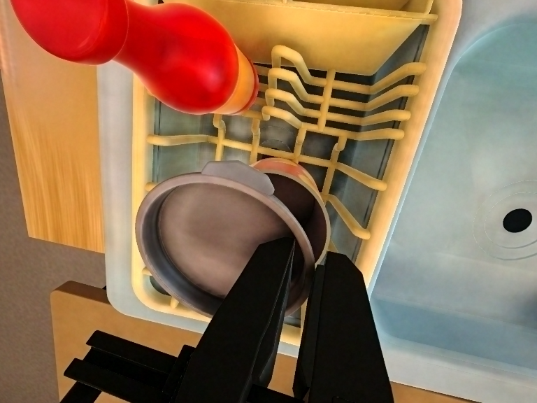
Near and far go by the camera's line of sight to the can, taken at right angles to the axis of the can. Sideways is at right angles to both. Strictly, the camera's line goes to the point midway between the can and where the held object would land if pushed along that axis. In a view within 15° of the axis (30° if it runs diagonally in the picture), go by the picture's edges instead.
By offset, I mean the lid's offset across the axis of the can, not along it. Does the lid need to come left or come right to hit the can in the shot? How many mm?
Right, 12 mm
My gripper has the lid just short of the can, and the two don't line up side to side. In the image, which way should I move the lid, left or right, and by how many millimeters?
Right, 12 mm
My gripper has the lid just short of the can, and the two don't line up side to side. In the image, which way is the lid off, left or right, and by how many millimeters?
Left, 12 mm
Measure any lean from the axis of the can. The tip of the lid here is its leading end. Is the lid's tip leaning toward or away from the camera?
It's leaning toward the camera.
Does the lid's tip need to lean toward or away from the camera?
It needs to lean away from the camera.
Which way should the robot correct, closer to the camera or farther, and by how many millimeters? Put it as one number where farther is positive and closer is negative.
+2 mm
